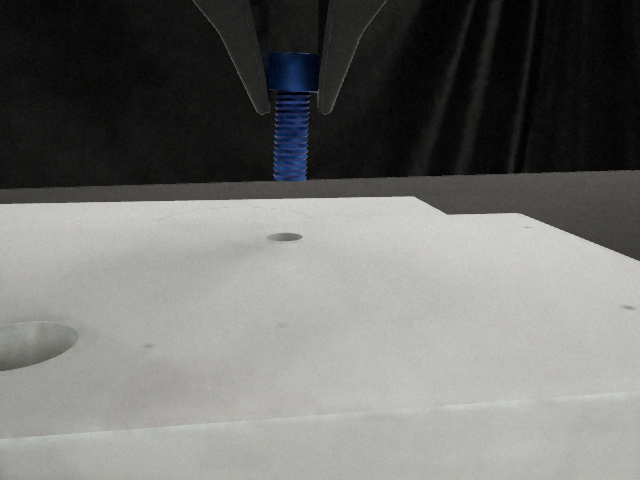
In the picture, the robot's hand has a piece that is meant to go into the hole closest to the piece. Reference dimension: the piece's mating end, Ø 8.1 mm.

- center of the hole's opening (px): (284, 236)
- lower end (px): (289, 178)
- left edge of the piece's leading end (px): (272, 178)
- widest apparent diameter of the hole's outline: 36 px
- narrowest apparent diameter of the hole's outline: 8 px
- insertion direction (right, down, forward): [-0.01, 0.97, 0.24]
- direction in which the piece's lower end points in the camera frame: [-0.05, 0.97, 0.25]
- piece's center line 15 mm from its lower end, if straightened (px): (289, 114)
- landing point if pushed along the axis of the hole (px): (290, 240)

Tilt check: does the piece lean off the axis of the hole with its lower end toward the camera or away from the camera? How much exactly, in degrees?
away, 1°

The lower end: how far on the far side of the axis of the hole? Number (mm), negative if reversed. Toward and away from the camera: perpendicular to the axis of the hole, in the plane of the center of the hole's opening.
-4.6

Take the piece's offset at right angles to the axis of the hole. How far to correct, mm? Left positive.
1.3 mm
